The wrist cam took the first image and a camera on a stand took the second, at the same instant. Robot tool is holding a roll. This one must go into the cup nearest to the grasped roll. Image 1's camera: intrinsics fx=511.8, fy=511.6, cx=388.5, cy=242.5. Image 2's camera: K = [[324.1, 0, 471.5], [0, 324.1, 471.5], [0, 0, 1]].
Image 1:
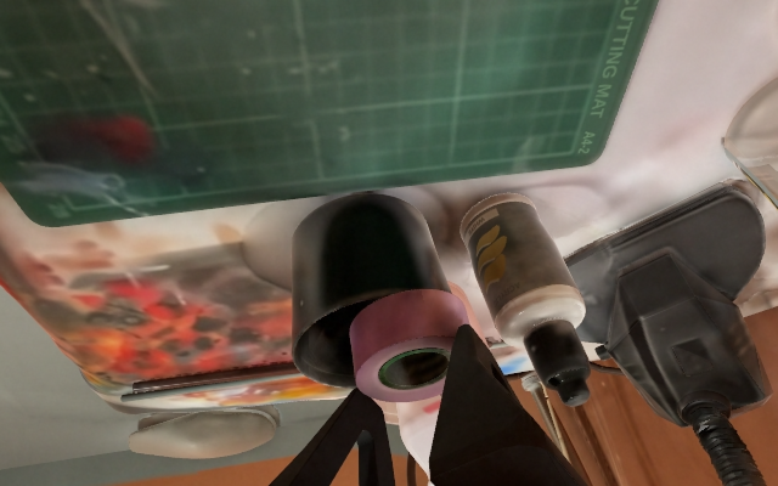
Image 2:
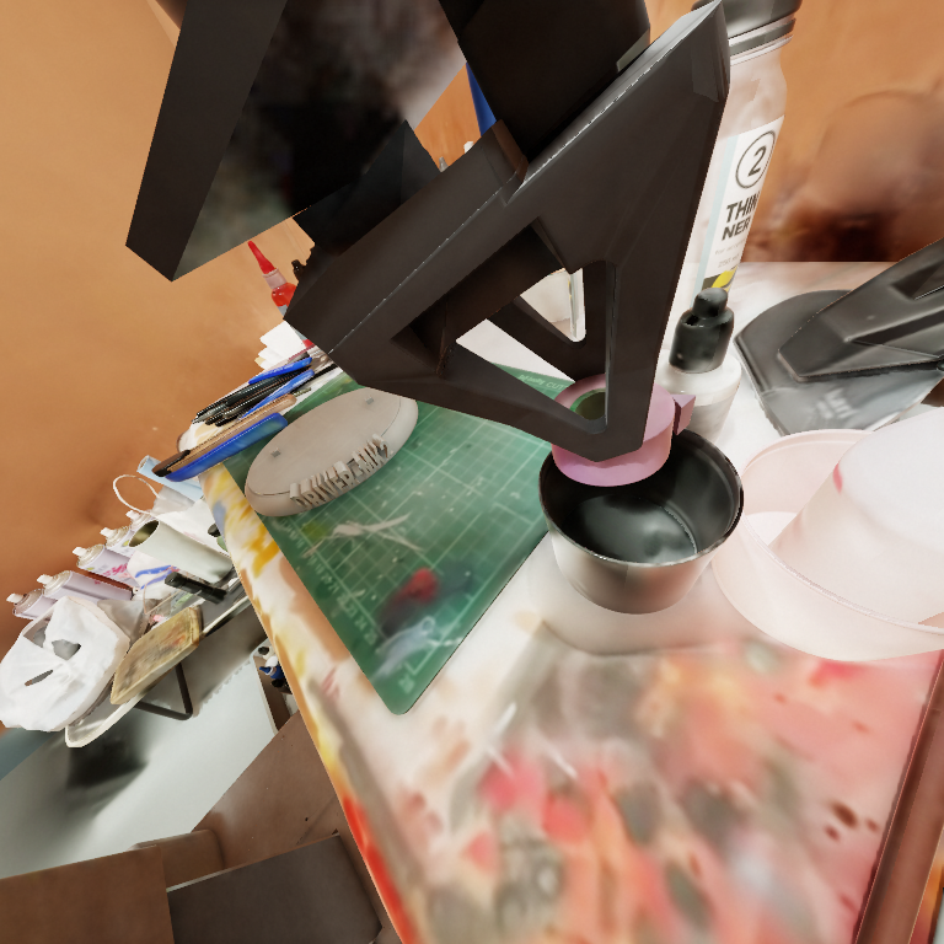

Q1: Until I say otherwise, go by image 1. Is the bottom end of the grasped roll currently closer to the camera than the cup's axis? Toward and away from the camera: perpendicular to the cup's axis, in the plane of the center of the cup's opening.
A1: Yes
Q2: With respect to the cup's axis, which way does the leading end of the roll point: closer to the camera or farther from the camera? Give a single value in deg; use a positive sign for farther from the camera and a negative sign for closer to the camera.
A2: 2
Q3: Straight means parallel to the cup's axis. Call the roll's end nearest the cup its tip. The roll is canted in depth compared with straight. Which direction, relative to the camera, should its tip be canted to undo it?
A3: Toward the camera
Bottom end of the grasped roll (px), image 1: [408, 325]
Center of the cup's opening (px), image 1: [379, 347]
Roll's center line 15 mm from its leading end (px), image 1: [417, 362]
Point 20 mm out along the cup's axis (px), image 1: [388, 396]
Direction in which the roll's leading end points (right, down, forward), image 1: [-0.17, -0.71, 0.68]
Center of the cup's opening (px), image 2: [629, 479]
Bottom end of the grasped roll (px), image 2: [606, 444]
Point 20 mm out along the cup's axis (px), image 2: [634, 440]
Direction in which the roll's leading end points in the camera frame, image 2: [0.30, 0.64, 0.71]
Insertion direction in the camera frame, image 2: [0.28, 0.63, 0.73]
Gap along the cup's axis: 1.4 mm
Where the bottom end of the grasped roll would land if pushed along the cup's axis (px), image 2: [606, 447]
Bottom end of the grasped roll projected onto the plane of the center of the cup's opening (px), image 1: [407, 322]
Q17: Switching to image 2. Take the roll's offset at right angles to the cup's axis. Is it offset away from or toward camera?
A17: Away
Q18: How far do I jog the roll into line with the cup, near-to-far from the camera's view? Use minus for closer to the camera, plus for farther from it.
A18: -15.4 mm
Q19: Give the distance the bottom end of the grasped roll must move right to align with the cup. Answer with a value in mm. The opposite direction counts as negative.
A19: 8.7
